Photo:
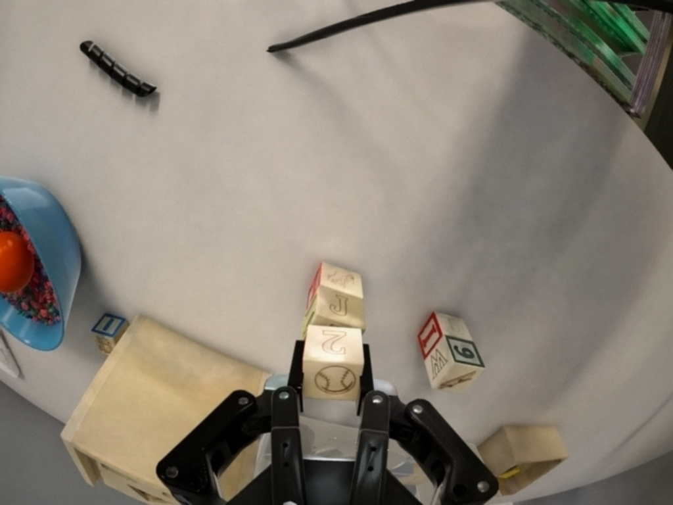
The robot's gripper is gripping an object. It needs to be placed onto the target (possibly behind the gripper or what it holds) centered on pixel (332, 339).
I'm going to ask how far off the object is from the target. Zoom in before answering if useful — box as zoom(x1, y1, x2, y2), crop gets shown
zoom(280, 280, 410, 410)
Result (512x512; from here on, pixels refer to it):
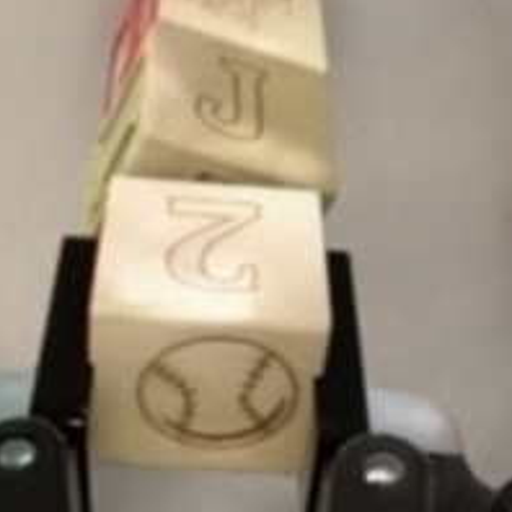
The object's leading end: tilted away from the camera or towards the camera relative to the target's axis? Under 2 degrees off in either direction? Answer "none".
away
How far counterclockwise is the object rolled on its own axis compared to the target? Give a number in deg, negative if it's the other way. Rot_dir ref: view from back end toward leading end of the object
18
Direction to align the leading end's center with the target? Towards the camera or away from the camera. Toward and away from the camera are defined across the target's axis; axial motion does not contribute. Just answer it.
towards
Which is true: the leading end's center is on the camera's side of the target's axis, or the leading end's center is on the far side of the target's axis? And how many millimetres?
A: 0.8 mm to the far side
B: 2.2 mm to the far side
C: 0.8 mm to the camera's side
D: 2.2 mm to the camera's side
B
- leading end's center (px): (207, 259)
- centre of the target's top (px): (205, 231)
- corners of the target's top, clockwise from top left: (143, 129), (342, 193), (259, 319), (75, 265)
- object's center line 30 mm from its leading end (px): (202, 400)
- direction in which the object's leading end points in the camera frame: [0.01, -0.37, 0.93]
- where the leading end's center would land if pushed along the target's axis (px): (207, 241)
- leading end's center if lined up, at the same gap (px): (205, 249)
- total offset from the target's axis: 2.2 mm
